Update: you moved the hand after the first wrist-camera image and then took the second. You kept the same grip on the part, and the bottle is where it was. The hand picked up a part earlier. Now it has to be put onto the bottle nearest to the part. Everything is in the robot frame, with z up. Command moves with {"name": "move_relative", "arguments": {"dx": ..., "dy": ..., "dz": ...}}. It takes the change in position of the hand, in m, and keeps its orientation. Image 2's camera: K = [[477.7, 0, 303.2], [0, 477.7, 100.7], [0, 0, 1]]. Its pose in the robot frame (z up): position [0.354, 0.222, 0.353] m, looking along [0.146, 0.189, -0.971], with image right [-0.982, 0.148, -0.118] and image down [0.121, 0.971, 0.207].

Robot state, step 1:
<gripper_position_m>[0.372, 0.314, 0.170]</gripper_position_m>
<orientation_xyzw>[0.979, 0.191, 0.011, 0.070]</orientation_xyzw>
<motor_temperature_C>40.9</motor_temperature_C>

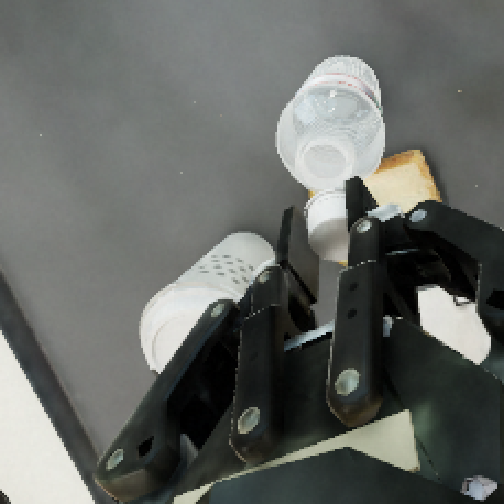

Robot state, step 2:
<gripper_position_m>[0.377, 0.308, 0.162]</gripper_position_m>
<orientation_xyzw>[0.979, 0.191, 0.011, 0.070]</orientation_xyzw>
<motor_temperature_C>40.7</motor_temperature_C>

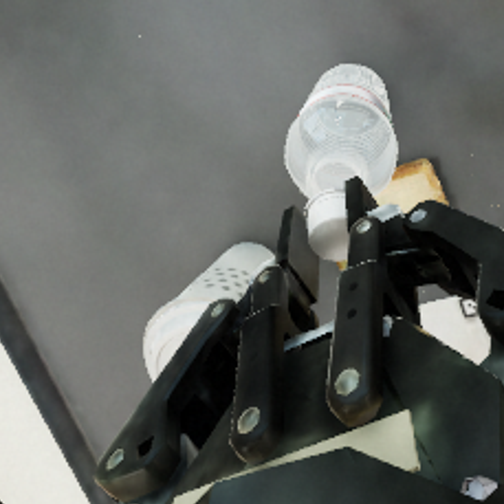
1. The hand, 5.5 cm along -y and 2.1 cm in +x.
{"name": "move_relative", "arguments": {"dx": 0.021, "dy": -0.055, "dz": 0.000}}

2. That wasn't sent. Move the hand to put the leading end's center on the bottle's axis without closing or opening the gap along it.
{"name": "move_relative", "arguments": {"dx": -0.001, "dy": -0.010, "dz": 0.000}}
